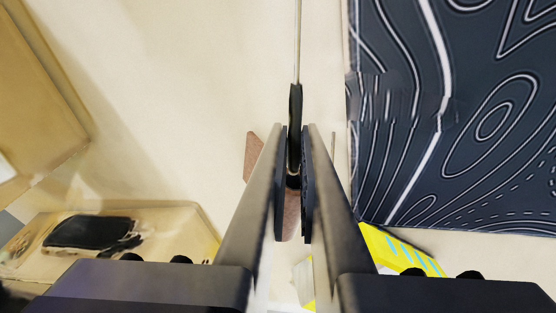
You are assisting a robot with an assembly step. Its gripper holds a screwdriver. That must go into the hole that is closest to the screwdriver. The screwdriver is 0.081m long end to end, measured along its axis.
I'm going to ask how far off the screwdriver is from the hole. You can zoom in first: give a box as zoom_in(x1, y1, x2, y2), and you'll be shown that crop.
zoom_in(250, 100, 350, 200)
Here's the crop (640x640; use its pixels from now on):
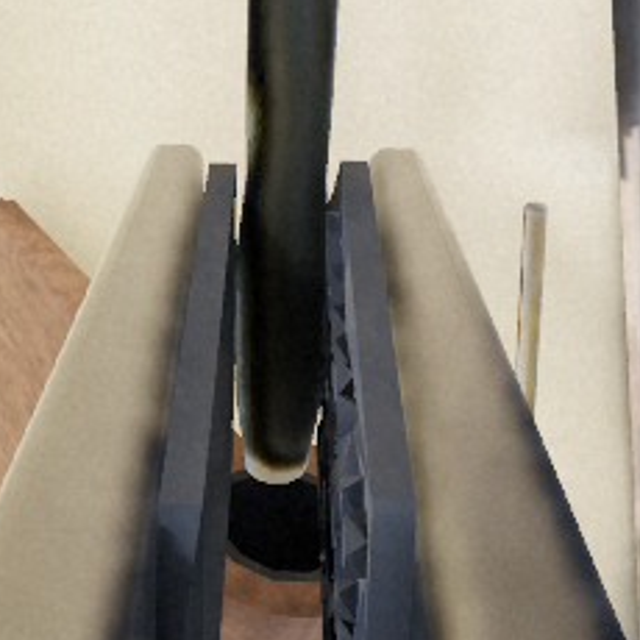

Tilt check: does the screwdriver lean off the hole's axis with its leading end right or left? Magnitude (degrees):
10.4° right

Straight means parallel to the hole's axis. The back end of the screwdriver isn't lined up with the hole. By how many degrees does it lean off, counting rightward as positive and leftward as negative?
-10.4°
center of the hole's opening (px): (284, 521)
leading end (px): (275, 463)
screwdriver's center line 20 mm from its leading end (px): (282, 255)
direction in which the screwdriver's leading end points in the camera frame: [0.01, 0.79, 0.61]
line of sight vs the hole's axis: 45.0°
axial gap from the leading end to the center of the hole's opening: 6.1 mm
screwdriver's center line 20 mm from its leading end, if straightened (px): (330, 268)
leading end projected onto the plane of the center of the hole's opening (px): (261, 515)
